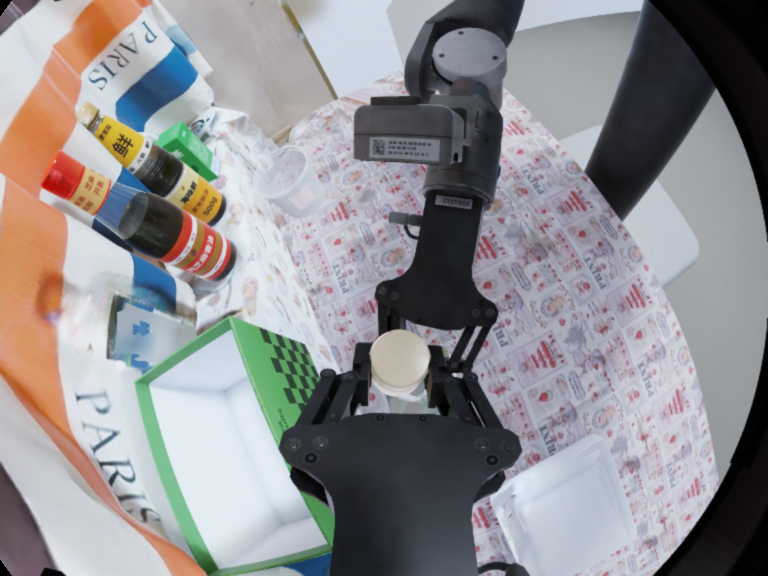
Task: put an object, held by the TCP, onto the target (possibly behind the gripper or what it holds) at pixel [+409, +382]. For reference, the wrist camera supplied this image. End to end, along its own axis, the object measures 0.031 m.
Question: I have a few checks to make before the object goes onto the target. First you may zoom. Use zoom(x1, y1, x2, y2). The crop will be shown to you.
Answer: zoom(350, 310, 460, 420)
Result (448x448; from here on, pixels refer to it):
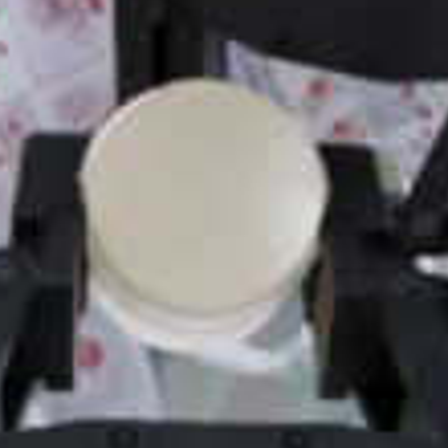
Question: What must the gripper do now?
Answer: Tilt the object's back end 15° left and 11° down in the image, pivoting on its leading end. Shift the object 4.9 mm right and 6.8 mm down in the image. Then guide it straight on.
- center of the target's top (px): (241, 294)
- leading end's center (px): (190, 248)
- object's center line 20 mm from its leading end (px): (199, 215)
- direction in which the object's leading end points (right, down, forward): [-0.02, 0.45, 0.89]
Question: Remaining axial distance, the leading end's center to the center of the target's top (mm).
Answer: Hard to tell when looking along the axis: about 8 to 29 mm. A look from the side would help.
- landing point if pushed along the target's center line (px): (209, 250)
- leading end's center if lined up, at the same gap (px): (224, 296)
